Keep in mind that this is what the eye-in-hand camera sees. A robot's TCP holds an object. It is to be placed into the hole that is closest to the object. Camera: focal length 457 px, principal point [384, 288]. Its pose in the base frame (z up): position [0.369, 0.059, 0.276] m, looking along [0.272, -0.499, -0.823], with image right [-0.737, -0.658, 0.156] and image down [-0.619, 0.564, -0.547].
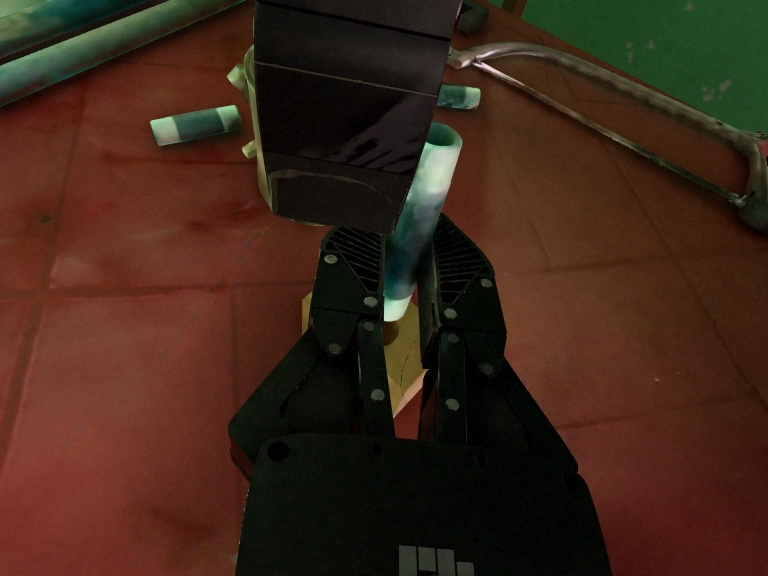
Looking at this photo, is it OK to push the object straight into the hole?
No. Tilt the object's back end 10° to the near side, pivoting on its leading end. Move the object 6.4 mm to the far side. Then slide it straight in.

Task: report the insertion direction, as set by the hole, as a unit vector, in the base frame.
[0.00, 0.00, -1.00]

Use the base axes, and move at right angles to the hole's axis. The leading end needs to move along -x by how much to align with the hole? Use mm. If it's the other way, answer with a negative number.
-3.0

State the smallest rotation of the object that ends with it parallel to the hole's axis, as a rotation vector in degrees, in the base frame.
[-8, -5, 0]
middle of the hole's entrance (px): [378, 328]
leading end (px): [385, 306]
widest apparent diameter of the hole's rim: 41 px
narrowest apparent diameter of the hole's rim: 35 px
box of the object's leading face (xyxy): [365, 291, 405, 322]
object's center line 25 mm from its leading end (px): [396, 270]
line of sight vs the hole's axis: 30°
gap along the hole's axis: 33.7 mm
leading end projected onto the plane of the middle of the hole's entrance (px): [376, 337]
